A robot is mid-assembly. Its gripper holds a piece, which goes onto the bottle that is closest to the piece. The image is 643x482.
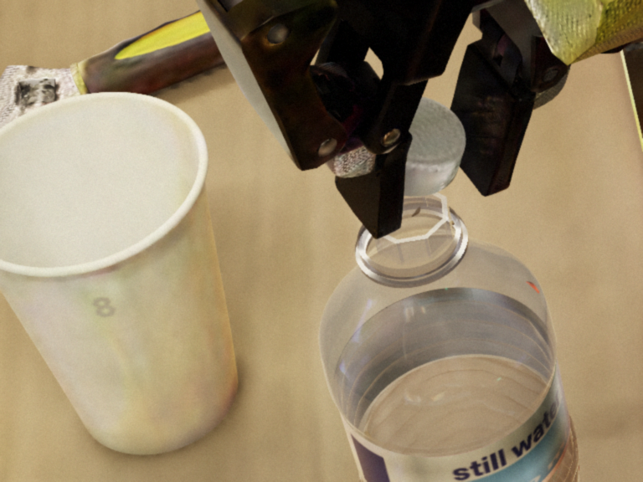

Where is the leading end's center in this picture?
(408, 157)

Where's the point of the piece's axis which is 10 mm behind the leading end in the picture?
(413, 131)

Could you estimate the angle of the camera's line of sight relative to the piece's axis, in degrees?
41 deg

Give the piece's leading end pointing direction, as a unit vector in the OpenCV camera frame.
[-0.09, 0.62, 0.78]

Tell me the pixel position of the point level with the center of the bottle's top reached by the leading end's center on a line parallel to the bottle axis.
(416, 190)

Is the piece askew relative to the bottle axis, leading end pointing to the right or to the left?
Left

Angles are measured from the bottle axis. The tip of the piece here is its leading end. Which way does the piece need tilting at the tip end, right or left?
Right

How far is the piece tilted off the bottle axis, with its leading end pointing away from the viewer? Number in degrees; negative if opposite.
9

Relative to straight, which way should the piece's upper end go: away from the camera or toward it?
Its upper end should go away from the camera.

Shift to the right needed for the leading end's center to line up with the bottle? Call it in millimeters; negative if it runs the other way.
-3.3

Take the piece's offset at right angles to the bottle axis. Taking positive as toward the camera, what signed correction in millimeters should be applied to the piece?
+7.9 mm

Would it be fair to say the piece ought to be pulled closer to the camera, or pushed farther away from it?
pulled
